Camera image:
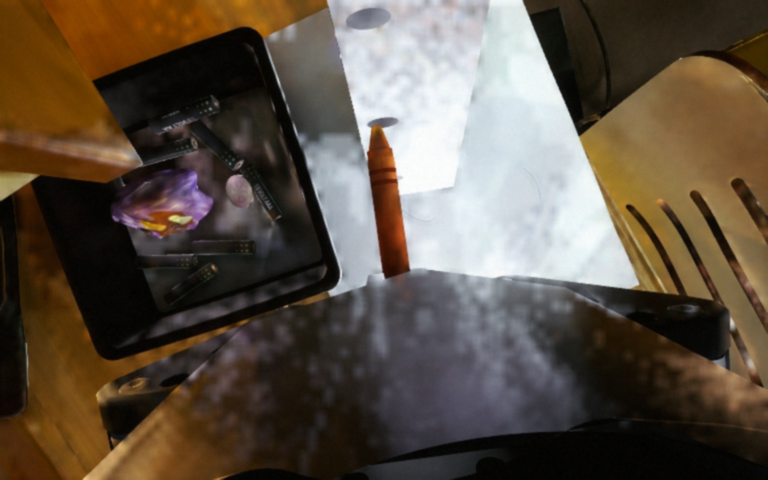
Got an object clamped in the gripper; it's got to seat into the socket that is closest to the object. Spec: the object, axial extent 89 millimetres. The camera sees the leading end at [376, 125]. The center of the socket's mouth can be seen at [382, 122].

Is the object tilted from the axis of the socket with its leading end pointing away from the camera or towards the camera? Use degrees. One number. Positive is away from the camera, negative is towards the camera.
-14
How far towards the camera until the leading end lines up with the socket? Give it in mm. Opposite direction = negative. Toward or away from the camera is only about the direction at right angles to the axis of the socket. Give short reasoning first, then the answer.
Leading end at [376, 125], socket at [382, 122]
Gap along the axis ≈ 3.4 mm
Pushed straight in, it lands at [375, 119]
Its miss has a component of 5.0 px towards the camera
Scale that way ≈ 1.3 px/mm
Offset = 5.0 / 1.3 = 3.8 mm
Answer: -3.8
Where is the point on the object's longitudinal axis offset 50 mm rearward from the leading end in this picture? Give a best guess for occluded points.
[392, 240]
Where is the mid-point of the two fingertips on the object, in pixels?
[399, 295]
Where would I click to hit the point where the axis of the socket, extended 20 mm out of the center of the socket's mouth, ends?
[389, 163]
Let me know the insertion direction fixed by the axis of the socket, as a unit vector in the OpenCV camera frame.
[-0.13, -0.94, 0.30]
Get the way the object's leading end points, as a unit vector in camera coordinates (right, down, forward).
[-0.14, -0.99, 0.07]
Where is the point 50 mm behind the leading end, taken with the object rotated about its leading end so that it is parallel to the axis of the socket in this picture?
[392, 234]
